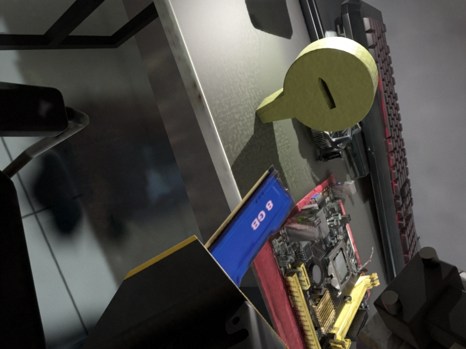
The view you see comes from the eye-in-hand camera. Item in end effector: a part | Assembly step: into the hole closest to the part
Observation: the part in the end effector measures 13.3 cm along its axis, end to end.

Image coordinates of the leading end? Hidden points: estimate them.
(282, 184)
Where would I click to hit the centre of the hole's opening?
(326, 93)
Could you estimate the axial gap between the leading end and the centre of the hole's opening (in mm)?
137
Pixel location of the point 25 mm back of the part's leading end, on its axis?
(264, 209)
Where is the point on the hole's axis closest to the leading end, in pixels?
(283, 184)
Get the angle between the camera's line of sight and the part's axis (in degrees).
51
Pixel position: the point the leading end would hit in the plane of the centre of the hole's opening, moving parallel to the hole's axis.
(326, 93)
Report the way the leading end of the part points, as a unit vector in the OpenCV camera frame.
[0.55, -0.60, 0.57]
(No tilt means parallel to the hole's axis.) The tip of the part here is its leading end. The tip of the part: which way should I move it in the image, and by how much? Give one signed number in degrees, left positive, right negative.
9°
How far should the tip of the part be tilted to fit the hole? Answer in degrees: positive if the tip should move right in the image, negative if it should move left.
-9°
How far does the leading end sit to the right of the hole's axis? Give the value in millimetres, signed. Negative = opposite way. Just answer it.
0
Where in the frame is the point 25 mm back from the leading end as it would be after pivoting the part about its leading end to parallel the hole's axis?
(270, 209)
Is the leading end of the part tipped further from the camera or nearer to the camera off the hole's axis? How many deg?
7° nearer
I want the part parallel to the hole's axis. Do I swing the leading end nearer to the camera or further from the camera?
Further
